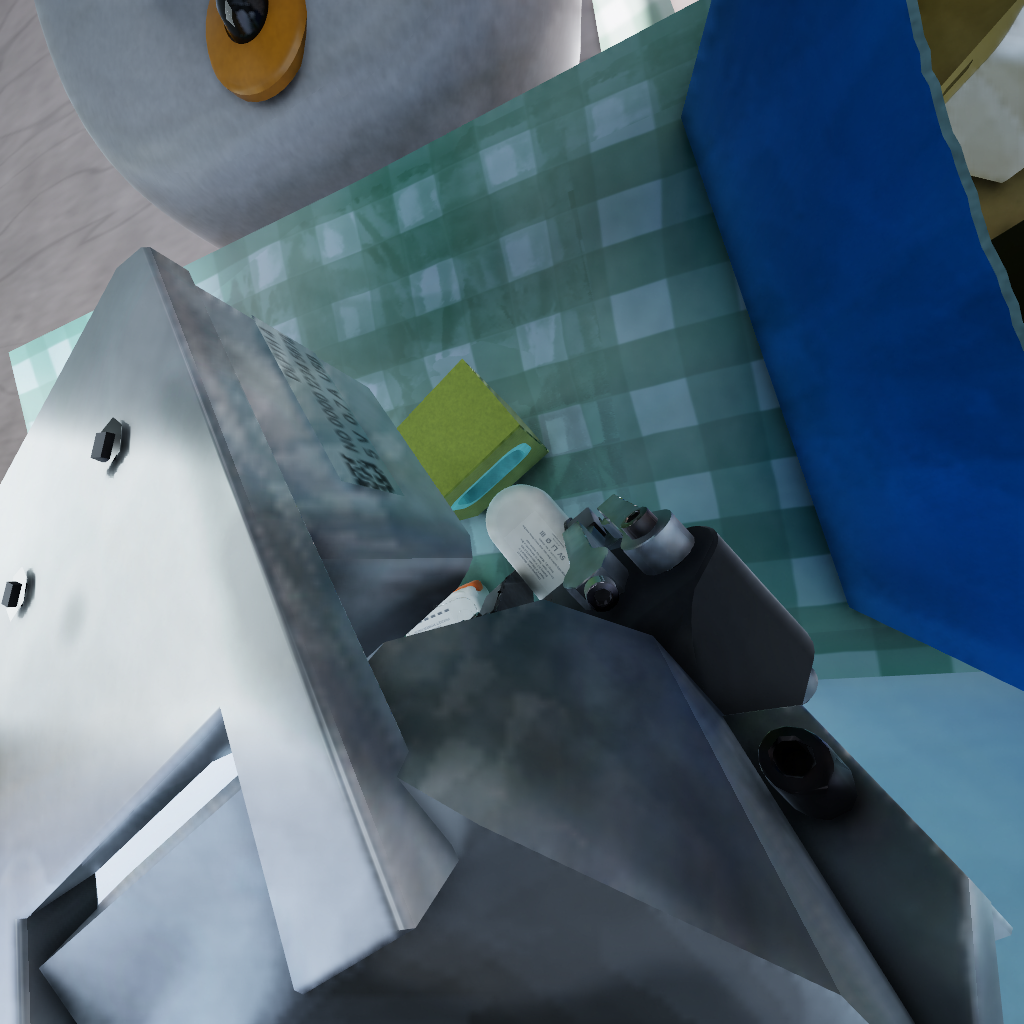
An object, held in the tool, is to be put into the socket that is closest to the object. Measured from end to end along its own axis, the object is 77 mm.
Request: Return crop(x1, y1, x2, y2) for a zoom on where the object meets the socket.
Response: crop(380, 410, 590, 620)
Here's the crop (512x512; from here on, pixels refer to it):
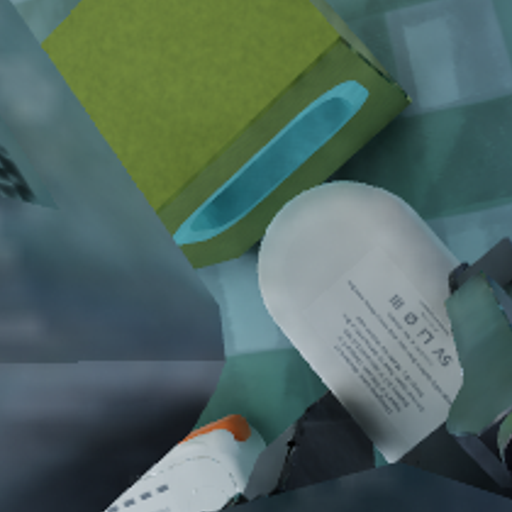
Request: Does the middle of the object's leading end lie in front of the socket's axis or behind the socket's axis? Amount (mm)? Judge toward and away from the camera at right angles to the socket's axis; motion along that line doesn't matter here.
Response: Unclear from this view: somewhere between 1 mm in front and 10 mm behind. A closer look or another angle would help.
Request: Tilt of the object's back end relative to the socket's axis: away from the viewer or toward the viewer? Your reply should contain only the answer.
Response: toward
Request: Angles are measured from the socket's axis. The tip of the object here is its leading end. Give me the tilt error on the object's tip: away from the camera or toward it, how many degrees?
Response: Away from the camera, 4.8°
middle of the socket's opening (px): (273, 166)
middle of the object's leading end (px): (295, 205)
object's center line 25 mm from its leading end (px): (368, 292)
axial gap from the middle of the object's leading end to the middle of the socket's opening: 9 mm
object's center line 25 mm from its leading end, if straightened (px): (369, 292)
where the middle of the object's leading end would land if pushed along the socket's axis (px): (268, 173)
